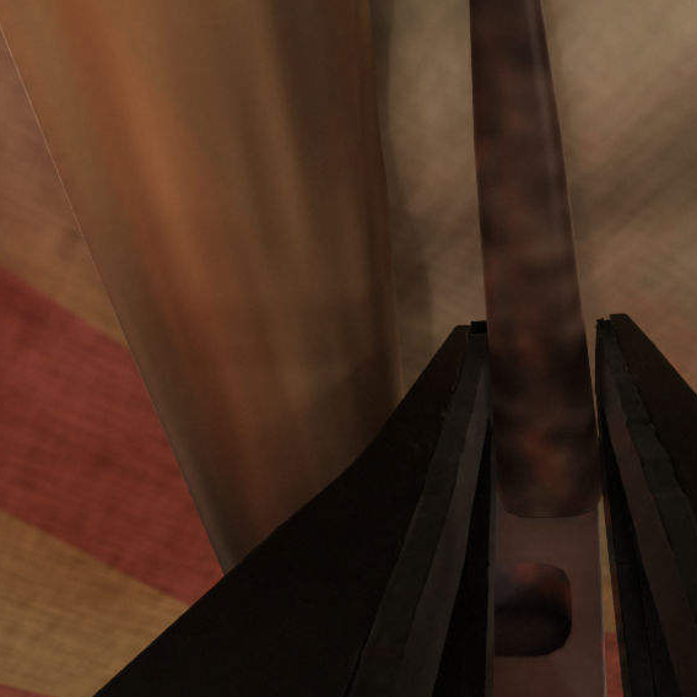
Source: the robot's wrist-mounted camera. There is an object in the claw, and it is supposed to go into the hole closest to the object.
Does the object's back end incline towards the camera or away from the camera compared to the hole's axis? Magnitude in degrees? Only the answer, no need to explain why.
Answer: away, 6.9 degrees
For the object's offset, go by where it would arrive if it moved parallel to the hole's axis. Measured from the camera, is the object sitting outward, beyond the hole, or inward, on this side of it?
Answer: Inward
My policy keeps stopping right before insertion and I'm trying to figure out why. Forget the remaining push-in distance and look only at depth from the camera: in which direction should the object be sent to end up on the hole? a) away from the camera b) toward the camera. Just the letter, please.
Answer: a
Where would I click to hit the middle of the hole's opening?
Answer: [520, 606]
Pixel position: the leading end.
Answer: [551, 482]
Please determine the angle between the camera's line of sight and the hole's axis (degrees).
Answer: 32.2 degrees
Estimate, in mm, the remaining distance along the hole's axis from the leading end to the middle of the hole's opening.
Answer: 34 mm
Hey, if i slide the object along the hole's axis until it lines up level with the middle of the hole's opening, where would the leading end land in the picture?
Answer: [563, 610]
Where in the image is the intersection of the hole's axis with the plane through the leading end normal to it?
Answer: [500, 479]
